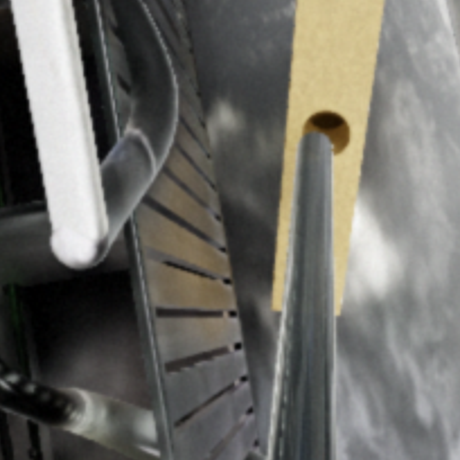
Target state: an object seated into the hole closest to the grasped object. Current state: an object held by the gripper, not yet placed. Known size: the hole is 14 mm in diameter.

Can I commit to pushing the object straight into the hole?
No. Move the object 3.1 mm right and 3.4 mm closer to the camera. Then slide it straight in.
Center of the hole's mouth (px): [326, 134]
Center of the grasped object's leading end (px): [314, 148]
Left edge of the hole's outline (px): [301, 133]
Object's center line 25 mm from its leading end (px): [313, 185]
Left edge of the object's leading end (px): [297, 147]
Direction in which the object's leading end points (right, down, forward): [-0.01, -0.53, 0.85]
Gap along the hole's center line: 3.0 mm
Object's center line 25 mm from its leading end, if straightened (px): [312, 183]
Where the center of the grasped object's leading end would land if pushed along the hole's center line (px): [315, 144]
